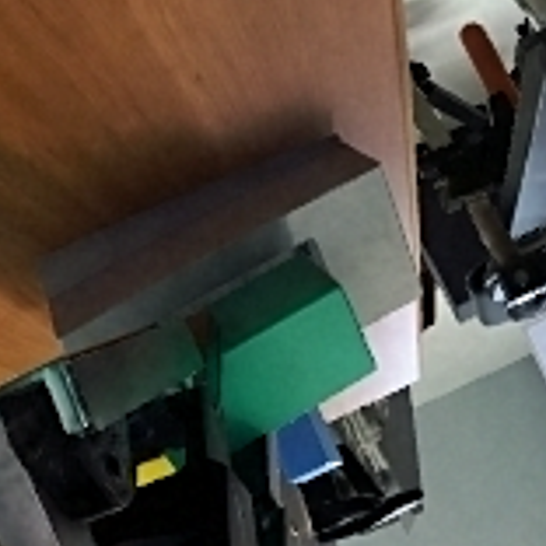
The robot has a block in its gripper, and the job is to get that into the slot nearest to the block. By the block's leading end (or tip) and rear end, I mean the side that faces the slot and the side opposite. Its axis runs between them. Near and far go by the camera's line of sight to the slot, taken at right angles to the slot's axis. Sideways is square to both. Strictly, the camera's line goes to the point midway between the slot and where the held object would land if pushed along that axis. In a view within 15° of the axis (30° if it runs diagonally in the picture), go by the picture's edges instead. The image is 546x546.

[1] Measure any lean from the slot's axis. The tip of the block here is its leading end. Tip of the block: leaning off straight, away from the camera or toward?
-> Away
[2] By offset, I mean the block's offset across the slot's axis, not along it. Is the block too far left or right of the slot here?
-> left
